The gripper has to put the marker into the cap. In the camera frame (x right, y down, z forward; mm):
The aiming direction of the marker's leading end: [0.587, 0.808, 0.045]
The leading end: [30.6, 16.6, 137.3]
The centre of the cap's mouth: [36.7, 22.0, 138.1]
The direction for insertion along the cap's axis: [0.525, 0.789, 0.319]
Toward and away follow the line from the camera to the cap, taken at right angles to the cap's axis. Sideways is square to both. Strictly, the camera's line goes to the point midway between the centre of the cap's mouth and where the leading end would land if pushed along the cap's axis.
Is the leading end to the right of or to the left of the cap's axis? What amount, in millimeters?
2.4 mm left
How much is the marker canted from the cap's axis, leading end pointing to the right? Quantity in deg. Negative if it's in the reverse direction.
5
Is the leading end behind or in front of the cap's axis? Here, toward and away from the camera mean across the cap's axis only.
Behind
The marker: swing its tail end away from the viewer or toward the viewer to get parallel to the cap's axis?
Toward
